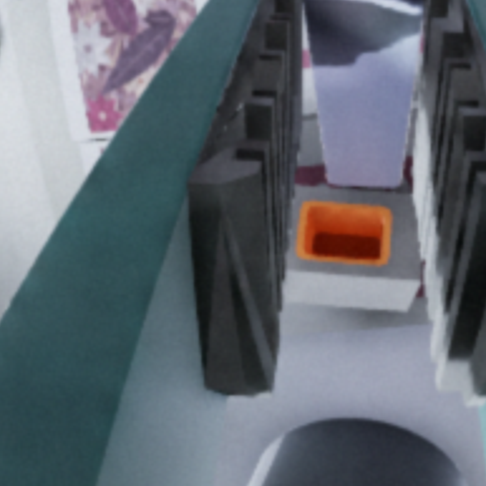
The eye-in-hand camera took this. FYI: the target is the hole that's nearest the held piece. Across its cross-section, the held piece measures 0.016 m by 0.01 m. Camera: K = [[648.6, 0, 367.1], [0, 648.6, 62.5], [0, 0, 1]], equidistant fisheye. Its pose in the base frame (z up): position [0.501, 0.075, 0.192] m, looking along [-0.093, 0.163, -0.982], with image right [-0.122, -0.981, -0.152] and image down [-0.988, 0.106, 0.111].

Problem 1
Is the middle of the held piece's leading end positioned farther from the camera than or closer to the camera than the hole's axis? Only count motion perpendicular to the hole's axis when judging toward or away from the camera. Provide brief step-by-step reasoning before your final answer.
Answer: Leading end at [364, 166], hole at [344, 232]
Gap along the axis ≈ 16.1 mm
Pushed straight in, it lands at [363, 191]
Its miss has a component of 41.2 px farther from the camera
Scale that way ≈ 3.96 px/mm
Offset = 41.2 / 3.96 = 10.4 mm
Answer: Farther

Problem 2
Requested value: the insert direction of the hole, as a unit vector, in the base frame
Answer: [-0.59, 0.21, -0.78]

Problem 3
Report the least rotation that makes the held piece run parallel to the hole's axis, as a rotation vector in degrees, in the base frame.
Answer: [1, 0, 0]

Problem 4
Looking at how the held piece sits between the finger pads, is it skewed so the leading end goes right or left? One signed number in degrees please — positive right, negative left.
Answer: 2
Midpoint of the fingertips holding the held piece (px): [361, 47]
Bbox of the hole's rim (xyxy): [302, 205, 384, 261]
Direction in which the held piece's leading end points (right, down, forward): [0.00, 0.51, 0.86]
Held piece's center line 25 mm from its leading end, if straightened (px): [366, 115]
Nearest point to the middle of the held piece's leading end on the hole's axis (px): [342, 211]
